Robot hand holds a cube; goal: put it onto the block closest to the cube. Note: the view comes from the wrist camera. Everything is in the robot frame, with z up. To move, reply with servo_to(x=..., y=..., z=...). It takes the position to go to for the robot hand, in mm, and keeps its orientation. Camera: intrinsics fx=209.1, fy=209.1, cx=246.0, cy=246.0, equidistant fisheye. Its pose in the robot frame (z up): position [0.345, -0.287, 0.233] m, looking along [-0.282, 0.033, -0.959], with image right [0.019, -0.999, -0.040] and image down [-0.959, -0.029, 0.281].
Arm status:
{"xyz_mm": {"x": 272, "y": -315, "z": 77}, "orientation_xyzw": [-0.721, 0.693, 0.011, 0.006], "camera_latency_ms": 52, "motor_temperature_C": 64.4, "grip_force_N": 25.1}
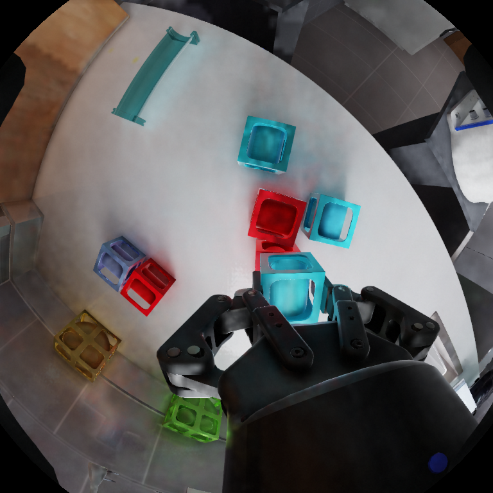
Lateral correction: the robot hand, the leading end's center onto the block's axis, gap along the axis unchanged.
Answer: servo_to(x=266, y=-311, z=77)
